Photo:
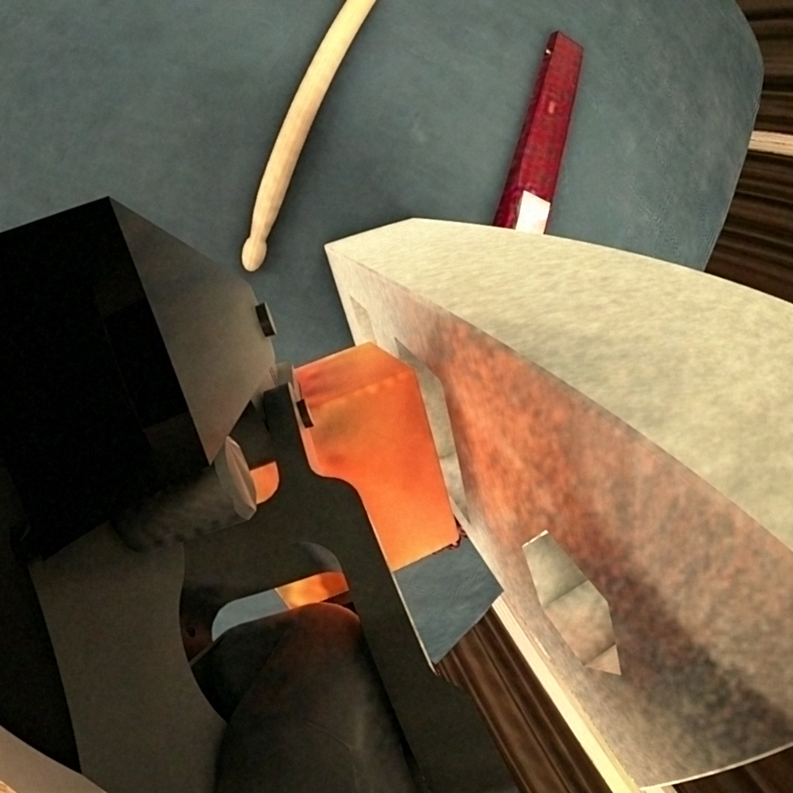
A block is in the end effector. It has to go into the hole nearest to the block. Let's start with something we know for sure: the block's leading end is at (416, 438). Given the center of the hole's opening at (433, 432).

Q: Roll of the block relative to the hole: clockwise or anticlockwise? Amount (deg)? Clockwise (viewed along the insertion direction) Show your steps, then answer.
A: Across its leading end, its midline runs from (391, 350) to (436, 508)
Matched to the hole, that would run from (395, 353) to (432, 503)
So it's rolled about 7° anticlockwise
Final answer: anticlockwise, 7°
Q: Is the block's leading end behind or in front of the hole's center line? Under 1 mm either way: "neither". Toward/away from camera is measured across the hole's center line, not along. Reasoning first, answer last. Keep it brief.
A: Leading end at (416, 438), hole at (433, 432)
Gap along the axis ≈ 8.8 mm
Pushed straight in, it lands at (442, 427)
Its miss has a component of 10.1 px toward the viewer
Scale that way ≈ 0.68 px/mm
Offset = 10.1 / 0.68 = 14.9 mm
Final answer: in front
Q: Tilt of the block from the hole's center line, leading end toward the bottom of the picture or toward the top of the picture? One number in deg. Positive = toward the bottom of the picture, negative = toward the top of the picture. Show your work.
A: Leading end at (416, 438)
20 mm back along its center line: (356, 465)
If it were straight, that would be at (355, 463)
The difference has a component of 1.9 px toward the bottom of the picture
At about 3.36 px/mm, that's 1.9 / 3.36 = 0.6 mm
Its back end leans asin(0.6 / 20) = 2° that way, so its leading end points toward the top of the picture
Final answer: -2
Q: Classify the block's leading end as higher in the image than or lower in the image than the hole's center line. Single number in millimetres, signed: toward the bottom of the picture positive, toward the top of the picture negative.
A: -0.4
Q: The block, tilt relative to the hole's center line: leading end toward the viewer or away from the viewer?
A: away
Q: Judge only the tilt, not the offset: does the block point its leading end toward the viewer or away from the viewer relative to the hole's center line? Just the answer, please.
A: away
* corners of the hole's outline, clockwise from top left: (393, 335), (441, 381), (471, 526), (428, 464)
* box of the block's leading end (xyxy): [371, 339, 462, 539]
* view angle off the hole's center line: 78°
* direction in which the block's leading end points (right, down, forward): [0.90, -0.38, 0.24]
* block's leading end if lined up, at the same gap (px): (410, 442)
